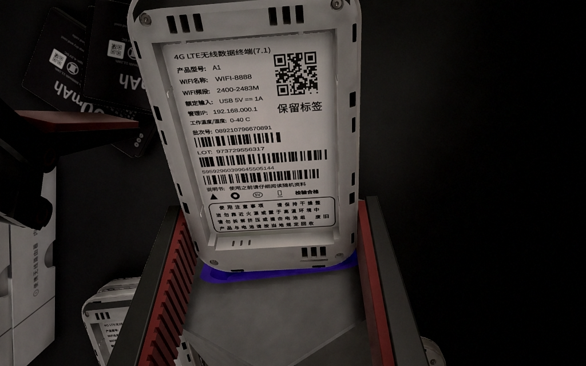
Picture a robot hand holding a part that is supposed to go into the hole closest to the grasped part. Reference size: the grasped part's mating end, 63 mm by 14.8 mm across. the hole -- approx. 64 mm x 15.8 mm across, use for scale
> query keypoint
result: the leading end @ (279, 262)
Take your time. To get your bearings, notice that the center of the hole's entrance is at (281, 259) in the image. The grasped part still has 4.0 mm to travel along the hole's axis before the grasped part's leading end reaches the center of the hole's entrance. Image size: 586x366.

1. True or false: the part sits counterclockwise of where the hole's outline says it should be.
True.
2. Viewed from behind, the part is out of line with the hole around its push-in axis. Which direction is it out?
Counterclockwise
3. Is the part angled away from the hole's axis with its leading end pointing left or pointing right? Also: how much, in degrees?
Left, 10.6°
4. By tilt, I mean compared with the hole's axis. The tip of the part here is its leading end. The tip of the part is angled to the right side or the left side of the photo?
It is angled to the left side.
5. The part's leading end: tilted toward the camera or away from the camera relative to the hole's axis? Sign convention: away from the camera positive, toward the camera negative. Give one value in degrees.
-1.3
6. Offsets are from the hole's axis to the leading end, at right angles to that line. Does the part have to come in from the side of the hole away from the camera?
No
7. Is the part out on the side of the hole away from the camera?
No
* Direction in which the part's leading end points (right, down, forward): [0.08, 0.80, 0.59]
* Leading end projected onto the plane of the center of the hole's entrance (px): (281, 268)
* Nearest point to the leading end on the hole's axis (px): (278, 253)
